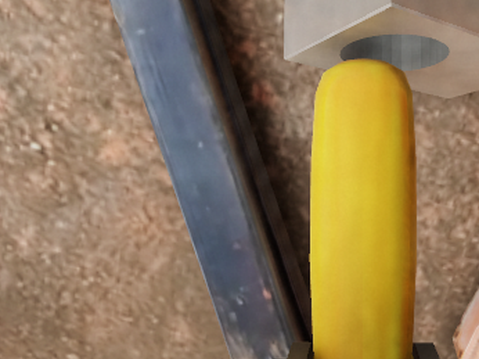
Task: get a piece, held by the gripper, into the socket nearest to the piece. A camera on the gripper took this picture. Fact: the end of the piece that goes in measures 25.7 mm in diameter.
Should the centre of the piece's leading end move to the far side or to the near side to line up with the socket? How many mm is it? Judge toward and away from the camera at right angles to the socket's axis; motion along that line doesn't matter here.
3.5 mm to the far side
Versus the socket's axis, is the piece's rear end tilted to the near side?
No
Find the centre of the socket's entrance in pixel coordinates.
(394, 54)
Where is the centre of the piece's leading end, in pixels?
(363, 64)
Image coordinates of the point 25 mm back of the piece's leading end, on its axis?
(363, 161)
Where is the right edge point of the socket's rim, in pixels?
(449, 53)
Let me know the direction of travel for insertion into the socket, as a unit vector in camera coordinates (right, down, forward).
[0.01, -1.00, 0.04]
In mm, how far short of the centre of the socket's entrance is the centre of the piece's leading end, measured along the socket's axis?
3.5 mm
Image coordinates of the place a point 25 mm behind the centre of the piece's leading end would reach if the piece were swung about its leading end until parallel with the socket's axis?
(363, 160)
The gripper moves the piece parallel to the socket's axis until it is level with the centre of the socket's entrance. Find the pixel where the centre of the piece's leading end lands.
(364, 50)
